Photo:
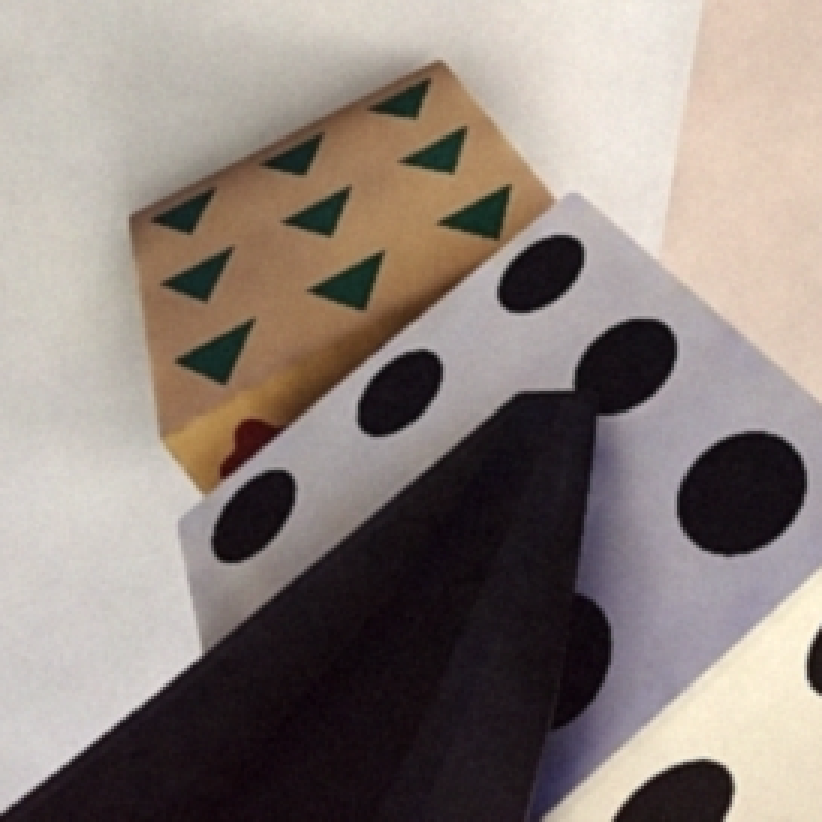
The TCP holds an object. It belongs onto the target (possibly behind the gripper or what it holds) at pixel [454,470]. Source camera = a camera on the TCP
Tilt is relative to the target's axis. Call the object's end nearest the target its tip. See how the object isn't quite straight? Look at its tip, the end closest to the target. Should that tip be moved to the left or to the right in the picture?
Right
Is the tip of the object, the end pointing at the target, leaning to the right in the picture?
No
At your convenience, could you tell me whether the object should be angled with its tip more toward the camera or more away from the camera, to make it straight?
Toward
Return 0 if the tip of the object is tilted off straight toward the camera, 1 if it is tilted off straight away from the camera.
1
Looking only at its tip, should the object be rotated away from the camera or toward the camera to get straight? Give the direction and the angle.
Toward the camera, 4°
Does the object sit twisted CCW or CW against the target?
It sits twisted 12° CCW.
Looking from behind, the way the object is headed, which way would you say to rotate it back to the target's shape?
Clockwise.
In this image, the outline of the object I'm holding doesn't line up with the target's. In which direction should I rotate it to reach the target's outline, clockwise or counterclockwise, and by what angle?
Clockwise, 12°.
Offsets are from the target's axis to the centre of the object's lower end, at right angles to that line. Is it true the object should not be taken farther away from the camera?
No
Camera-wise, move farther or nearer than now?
Farther
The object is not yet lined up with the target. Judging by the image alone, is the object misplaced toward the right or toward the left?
Toward the right
